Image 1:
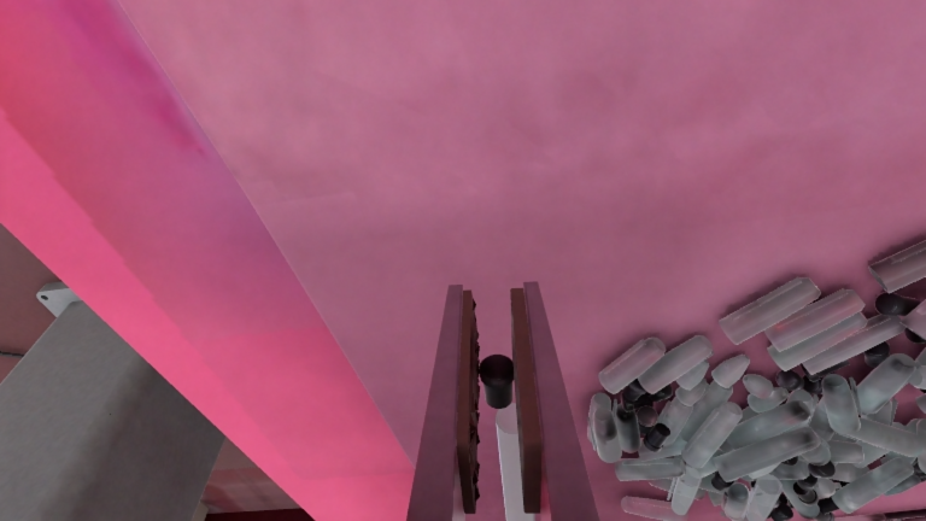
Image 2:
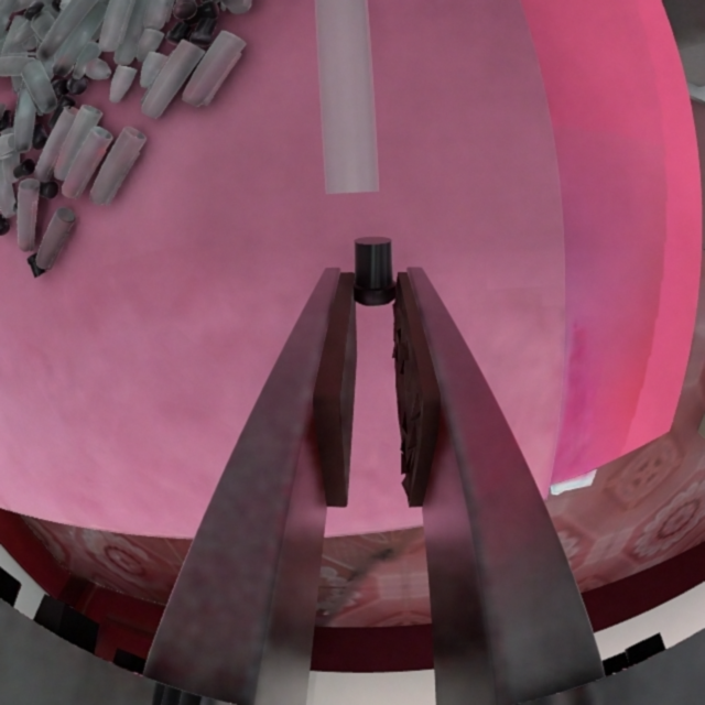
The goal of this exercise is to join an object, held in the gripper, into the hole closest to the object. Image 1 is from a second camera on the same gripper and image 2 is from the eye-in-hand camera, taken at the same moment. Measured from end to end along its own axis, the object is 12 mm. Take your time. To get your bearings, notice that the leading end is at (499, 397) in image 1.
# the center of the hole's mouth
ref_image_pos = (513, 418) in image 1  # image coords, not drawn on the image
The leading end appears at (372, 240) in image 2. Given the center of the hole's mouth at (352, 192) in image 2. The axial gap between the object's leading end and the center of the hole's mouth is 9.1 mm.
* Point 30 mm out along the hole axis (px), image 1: (508, 341)
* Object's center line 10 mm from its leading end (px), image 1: (497, 370)
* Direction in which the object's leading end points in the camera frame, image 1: [0.09, 0.81, 0.57]
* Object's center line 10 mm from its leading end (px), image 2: (374, 290)
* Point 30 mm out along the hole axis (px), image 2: (360, 343)
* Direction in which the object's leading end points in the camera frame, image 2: [-0.05, -0.87, -0.50]
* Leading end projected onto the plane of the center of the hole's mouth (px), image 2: (370, 191)
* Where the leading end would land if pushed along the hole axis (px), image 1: (501, 418)
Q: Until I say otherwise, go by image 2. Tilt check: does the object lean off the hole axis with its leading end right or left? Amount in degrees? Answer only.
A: Right, 0.5°
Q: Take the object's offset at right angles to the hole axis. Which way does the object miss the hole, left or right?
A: right
